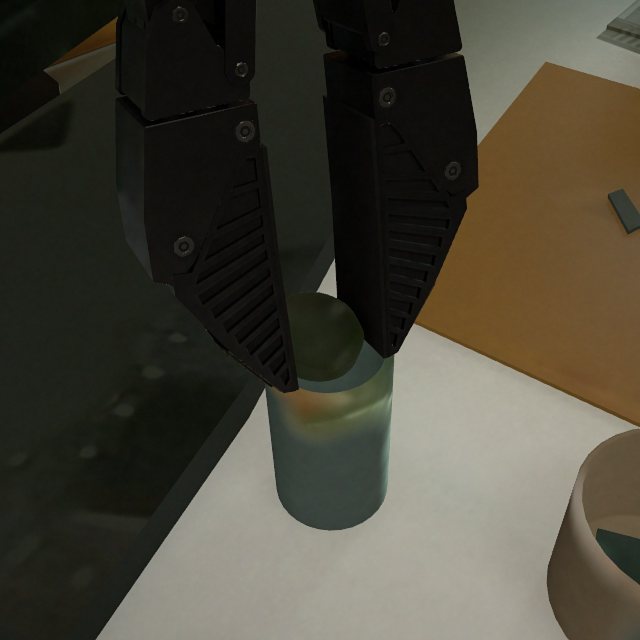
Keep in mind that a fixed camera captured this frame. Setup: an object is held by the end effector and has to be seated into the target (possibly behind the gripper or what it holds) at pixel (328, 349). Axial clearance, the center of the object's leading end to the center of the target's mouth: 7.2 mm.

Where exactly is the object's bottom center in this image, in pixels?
(312, 342)
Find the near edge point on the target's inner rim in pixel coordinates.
(330, 393)
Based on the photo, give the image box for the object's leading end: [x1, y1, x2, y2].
[266, 305, 357, 382]
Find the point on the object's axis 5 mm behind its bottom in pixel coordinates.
(316, 332)
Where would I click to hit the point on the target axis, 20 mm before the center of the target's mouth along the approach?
(326, 297)
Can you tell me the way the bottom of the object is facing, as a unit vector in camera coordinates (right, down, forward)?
[-0.22, 0.60, 0.77]
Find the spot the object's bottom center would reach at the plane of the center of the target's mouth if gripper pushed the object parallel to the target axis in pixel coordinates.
(313, 360)
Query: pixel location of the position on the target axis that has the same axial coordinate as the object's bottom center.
(327, 331)
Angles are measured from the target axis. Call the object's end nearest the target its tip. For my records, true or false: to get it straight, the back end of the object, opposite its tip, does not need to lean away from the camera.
False
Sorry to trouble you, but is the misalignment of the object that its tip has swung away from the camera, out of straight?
Yes
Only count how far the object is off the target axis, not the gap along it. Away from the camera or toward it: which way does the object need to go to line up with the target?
away
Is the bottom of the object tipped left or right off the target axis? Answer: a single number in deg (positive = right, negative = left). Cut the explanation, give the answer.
-14
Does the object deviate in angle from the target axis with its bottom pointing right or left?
left
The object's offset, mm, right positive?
-4.2 mm
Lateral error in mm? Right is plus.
-4.2 mm
